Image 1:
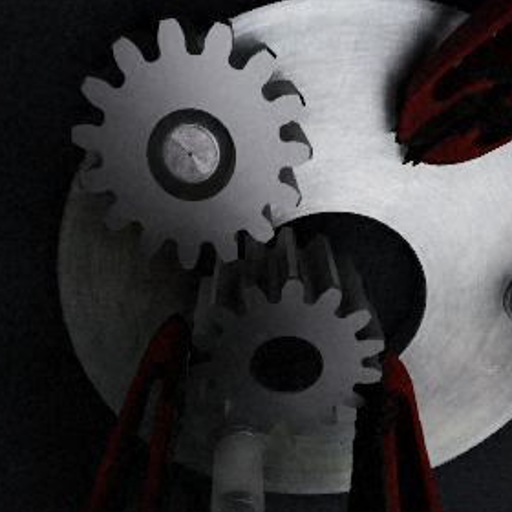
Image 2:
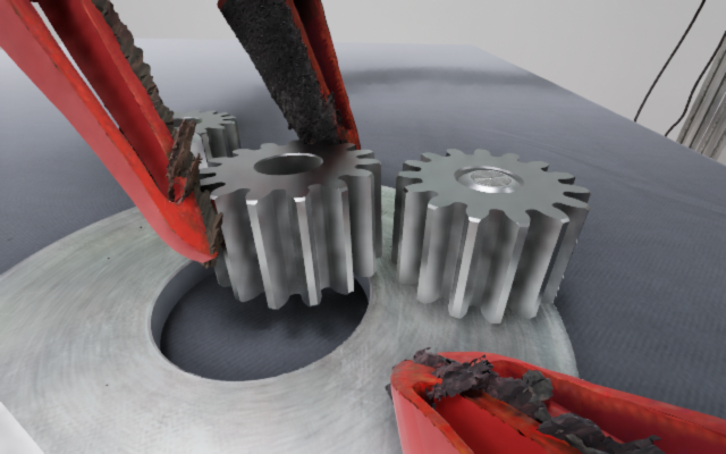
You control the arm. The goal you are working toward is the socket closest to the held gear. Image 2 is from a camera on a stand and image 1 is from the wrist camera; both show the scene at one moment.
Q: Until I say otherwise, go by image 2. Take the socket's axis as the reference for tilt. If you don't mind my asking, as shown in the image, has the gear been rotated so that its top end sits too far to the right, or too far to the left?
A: Its top end sits 2° too far to the left.

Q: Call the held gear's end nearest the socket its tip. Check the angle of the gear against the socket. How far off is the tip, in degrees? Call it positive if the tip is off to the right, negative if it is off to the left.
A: +2°

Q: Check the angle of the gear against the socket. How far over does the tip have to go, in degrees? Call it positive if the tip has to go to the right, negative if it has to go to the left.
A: -2°

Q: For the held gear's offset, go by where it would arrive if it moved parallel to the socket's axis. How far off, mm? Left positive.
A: -9.6 mm

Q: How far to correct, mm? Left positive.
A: 9.6 mm

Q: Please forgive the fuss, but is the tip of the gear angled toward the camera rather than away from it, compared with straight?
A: Yes

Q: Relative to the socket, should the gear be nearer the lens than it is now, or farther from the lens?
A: Nearer
